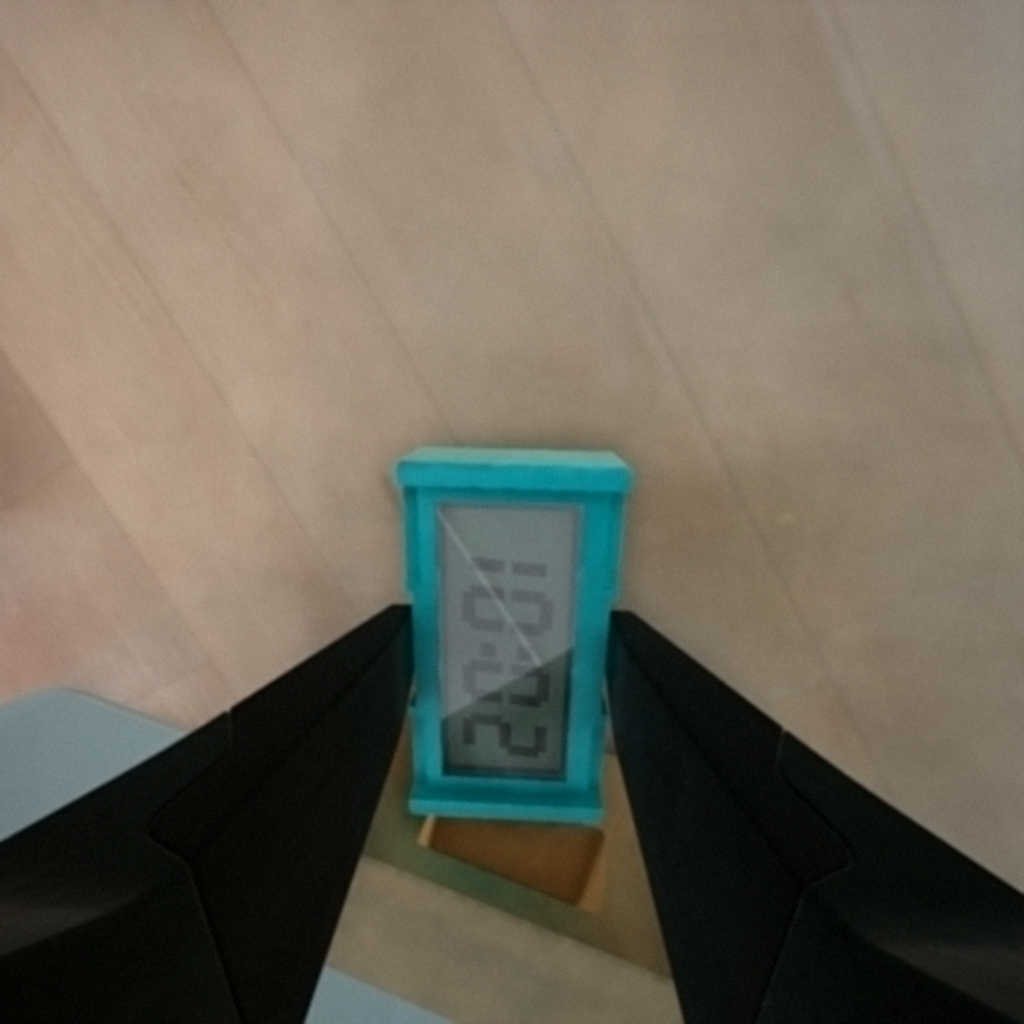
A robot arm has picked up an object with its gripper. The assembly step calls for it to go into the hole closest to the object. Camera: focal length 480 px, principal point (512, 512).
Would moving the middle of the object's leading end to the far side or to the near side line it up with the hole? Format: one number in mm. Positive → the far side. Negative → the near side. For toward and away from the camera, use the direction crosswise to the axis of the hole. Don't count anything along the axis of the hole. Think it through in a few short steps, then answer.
Leading end at (507, 782), hole at (516, 837)
Gap along the axis ≈ 9.2 mm
Pushed straight in, it lands at (496, 819)
Its miss has a component of 7.5 px to the far side
Scale that way ≈ 4.49 px/mm
Offset = 7.5 / 4.49 = 1.7 mm
Final answer: -1.7
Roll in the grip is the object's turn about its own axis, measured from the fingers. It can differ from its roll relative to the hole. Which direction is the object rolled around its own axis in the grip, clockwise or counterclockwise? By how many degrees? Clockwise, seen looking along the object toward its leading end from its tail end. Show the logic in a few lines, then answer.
Across its leading end, its midline runs from (419, 778) to (596, 786)
Square in the fingers, that would run from (419, 779) to (596, 785)
So it's rolled about 1° clockwise
Final answer: Clockwise, 1 degree
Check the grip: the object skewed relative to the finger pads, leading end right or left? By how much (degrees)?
0 degrees
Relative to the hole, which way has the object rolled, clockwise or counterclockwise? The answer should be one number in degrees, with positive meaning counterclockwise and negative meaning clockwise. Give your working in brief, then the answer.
Across its leading end, its midline runs from (419, 778) to (596, 786)
Matched to the hole, that would run from (423, 767) to (596, 798)
So it's rolled about 9° counterclockwise
Final answer: +9
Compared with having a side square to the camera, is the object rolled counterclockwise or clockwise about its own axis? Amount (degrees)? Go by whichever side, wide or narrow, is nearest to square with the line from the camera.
Clockwise, 2 degrees
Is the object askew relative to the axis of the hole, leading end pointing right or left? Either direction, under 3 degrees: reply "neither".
Right
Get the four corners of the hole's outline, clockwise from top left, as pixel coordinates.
(446, 772), (605, 831), (604, 917), (416, 843)
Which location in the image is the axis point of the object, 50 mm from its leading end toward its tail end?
(513, 531)
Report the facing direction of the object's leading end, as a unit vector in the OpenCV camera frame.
[-0.02, 0.96, 0.27]
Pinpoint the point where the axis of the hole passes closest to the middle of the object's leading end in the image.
(529, 799)
